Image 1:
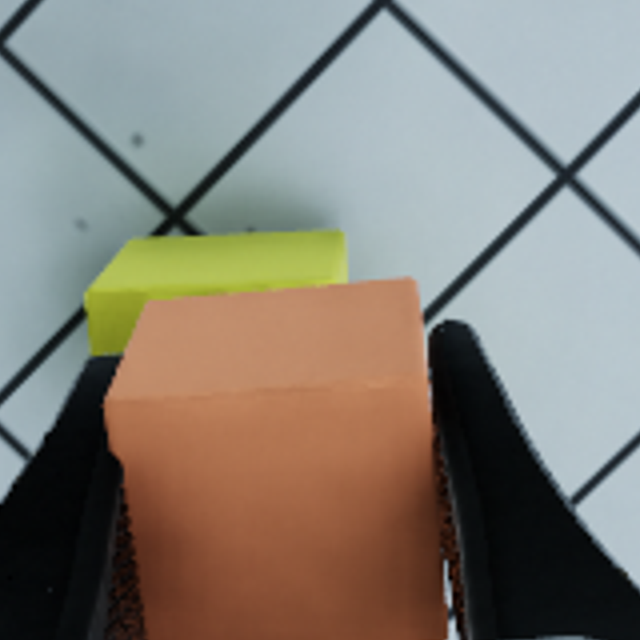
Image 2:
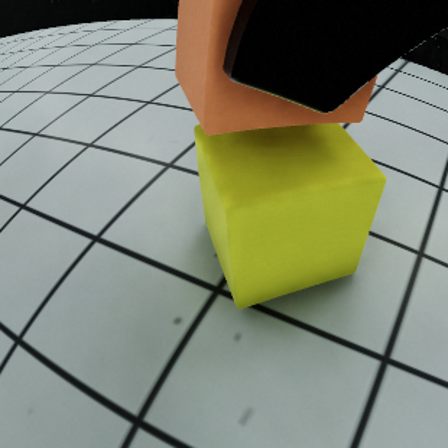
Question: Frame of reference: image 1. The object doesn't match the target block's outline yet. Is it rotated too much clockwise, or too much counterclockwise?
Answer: It's rotated too much counterclockwise.
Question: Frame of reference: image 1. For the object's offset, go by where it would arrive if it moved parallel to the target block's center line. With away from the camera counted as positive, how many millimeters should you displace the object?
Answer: 6 mm
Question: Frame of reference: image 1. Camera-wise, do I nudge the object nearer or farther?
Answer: farther
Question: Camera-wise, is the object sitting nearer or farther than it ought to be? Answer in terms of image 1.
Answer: nearer
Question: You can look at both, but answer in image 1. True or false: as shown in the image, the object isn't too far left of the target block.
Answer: True
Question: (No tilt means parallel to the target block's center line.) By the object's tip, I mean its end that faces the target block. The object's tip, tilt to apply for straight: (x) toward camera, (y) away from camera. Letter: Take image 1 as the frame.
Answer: y
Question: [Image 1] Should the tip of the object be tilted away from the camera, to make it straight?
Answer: Yes
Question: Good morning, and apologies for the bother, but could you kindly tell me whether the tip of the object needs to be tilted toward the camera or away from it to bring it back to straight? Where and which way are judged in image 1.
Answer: Away
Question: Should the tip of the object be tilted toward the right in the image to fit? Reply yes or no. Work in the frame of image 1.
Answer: yes
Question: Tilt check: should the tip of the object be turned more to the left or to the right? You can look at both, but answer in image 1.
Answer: right
